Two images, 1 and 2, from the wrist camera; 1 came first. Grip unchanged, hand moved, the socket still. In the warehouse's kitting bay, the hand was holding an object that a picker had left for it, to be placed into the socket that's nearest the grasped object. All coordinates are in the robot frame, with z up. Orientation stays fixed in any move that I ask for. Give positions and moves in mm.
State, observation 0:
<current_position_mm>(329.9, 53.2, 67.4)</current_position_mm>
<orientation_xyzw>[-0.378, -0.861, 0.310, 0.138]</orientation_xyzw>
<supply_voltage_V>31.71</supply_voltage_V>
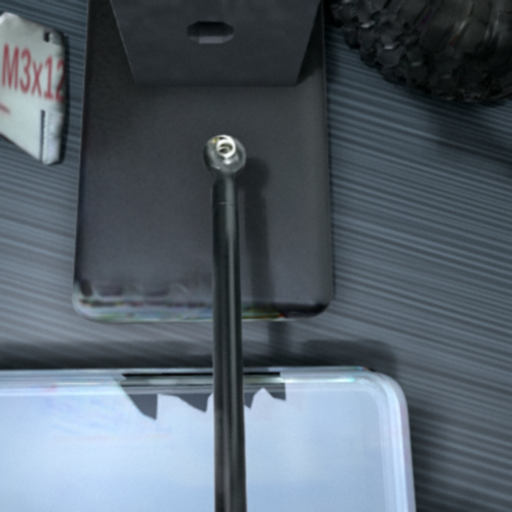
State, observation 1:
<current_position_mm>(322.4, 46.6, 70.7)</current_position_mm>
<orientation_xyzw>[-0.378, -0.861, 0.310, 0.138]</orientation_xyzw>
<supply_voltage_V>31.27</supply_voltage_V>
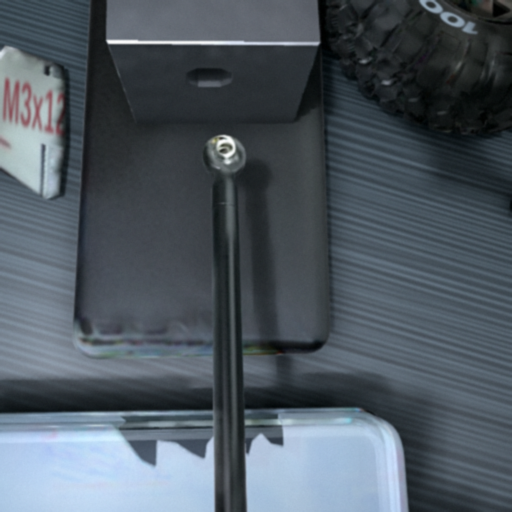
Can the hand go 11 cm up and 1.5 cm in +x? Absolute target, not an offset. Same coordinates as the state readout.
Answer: (337.4, 46.6, 180.7)
